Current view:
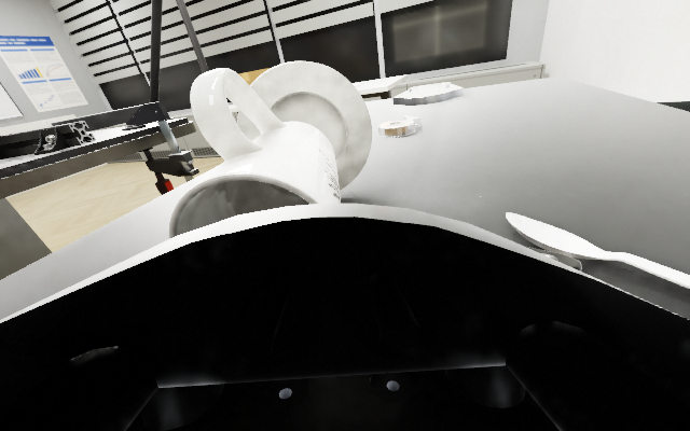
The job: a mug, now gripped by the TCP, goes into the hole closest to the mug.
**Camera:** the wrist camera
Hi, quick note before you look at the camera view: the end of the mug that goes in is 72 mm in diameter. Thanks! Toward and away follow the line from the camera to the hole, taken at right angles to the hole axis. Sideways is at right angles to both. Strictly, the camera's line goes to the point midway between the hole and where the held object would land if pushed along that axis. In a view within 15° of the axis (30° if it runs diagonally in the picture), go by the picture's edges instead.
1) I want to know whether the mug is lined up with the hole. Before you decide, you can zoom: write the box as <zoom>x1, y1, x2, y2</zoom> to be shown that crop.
<zoom>190, 50, 420, 280</zoom>
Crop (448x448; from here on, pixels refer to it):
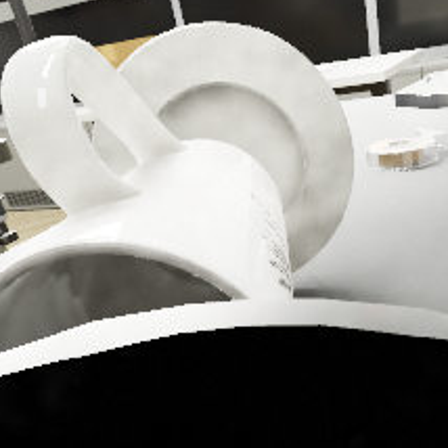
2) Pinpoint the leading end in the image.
(208, 215)
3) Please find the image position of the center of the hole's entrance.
(225, 171)
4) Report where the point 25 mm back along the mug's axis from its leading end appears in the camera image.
(199, 237)
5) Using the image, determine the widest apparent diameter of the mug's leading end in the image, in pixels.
153
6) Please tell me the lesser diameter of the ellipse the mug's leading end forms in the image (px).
139
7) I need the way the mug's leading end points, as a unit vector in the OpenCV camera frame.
[0.00, -0.53, 0.85]
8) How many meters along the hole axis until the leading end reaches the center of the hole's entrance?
Unclear from nearly end-on: about 0.000 to 0.017 m. A side view would settle it.
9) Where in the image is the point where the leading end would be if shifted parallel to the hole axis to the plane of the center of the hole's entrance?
(211, 207)
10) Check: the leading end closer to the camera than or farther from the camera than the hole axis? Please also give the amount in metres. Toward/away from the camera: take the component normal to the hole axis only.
0.019 m farther
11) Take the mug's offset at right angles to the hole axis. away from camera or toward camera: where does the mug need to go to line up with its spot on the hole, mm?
toward camera, 19 mm
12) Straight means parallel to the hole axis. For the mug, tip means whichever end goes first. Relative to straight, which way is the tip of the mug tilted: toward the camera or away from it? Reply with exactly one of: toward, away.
toward
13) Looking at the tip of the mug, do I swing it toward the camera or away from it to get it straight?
Away
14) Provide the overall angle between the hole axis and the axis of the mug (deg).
4.0
